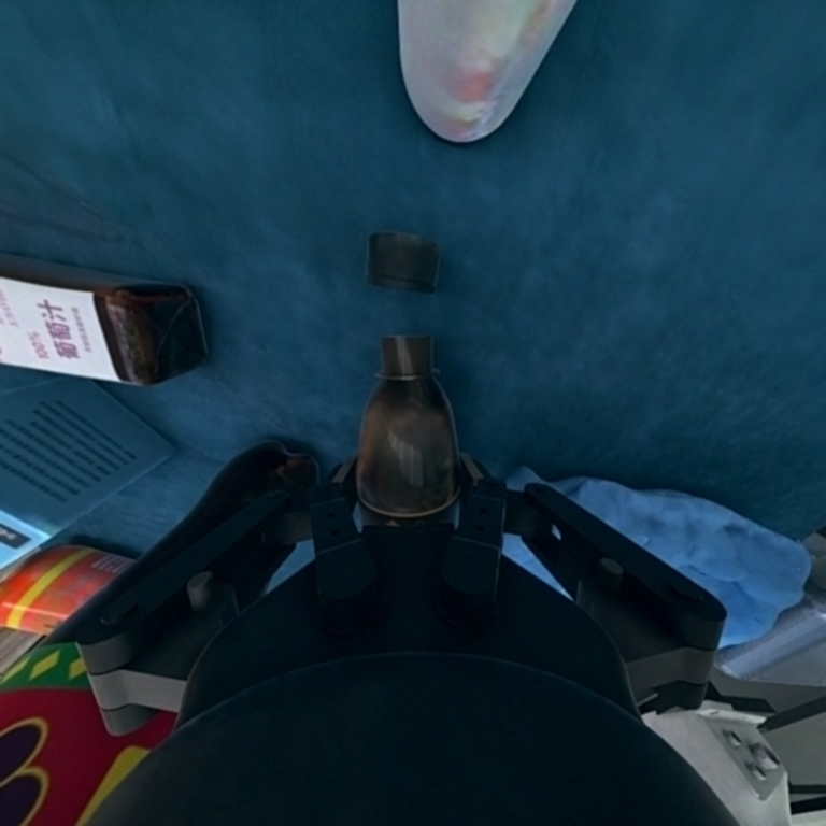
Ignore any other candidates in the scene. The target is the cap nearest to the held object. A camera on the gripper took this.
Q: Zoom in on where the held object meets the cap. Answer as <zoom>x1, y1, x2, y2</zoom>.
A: <zoom>290, 230, 570, 510</zoom>
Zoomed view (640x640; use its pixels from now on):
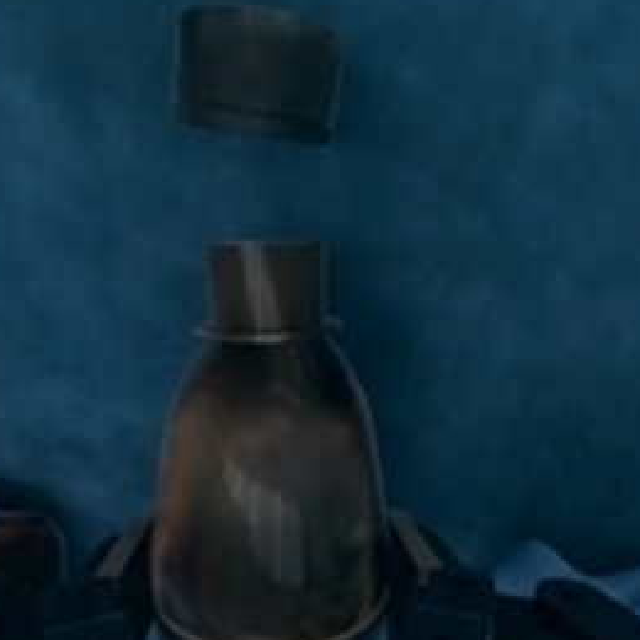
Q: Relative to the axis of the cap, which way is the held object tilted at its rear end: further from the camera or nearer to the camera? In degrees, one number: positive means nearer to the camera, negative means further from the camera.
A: +9
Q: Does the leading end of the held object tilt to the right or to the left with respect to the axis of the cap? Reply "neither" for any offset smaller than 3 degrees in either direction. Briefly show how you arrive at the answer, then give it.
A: Leading end at (265, 241)
50 mm back along its center line: (270, 463)
If it were straight, that would be at (240, 448)
The difference has a component of 30.1 px to the right
At about 4.11 px/mm, that's 30.1 / 4.11 = 7.3 mm
Its rear end leans asin(7.3 / 50) = 8° that way, so its leading end points to the left
So: Left
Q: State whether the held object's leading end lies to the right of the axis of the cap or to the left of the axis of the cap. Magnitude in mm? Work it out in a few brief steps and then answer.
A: Leading end at (265, 241), cap at (251, 135)
Gap along the axis ≈ 19.4 mm
Pushed straight in, it lands at (277, 139)
Its miss has a component of 26.3 px to the right
Scale that way ≈ 5.18 px/mm
Offset = 26.3 / 5.18 = 5.1 mm
So: 5.1 mm right
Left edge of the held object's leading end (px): (204, 243)
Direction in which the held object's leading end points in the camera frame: [-0.02, -0.95, -0.31]
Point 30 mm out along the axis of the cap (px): (235, 288)
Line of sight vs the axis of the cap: 90 degrees
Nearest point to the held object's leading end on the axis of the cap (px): (240, 238)
